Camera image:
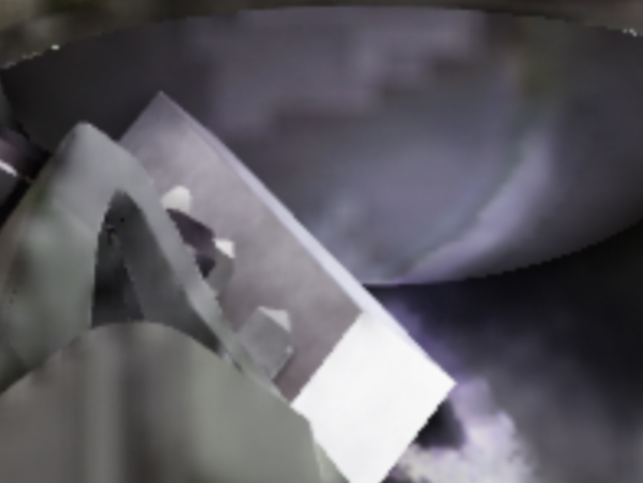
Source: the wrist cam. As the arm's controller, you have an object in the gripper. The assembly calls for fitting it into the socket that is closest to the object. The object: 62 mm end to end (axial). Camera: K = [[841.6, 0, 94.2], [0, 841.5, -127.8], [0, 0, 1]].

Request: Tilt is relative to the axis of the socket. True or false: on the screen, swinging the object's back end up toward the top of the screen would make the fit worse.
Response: False
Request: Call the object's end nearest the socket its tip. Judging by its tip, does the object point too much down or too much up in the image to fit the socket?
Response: up
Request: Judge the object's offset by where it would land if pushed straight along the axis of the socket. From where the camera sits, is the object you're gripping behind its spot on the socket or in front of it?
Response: In front
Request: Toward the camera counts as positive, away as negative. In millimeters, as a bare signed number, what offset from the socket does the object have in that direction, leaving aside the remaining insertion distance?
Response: 8
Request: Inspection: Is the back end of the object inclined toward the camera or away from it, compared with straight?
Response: The back end is inclined 5° toward the camera.
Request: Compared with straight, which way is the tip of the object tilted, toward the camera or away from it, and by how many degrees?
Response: Away from the camera, 5°
